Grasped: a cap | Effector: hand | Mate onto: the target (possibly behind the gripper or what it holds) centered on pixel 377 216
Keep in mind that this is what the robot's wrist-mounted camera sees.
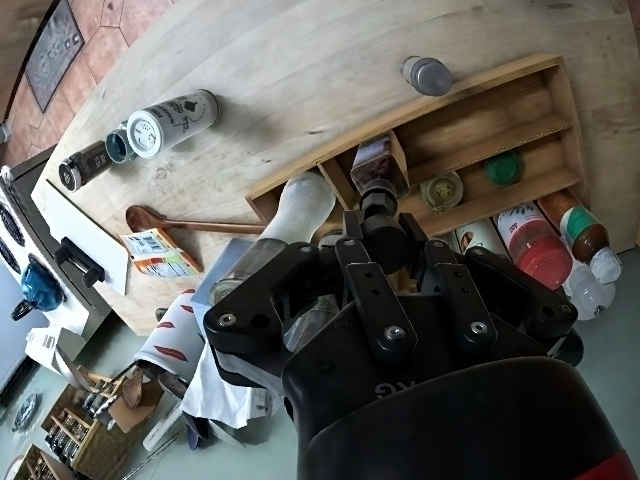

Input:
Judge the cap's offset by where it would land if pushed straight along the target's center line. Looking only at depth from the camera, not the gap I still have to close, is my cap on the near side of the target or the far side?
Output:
It's on the near side.
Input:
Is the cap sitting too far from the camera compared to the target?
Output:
No
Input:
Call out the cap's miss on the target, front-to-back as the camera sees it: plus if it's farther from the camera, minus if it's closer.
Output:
-5.5 mm
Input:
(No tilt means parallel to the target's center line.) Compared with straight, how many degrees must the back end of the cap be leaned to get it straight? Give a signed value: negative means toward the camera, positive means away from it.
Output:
+11°
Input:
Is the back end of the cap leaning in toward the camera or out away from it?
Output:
toward
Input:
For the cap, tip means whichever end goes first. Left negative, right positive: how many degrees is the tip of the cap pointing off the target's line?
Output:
-12°
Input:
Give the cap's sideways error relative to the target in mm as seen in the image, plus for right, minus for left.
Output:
+2.3 mm
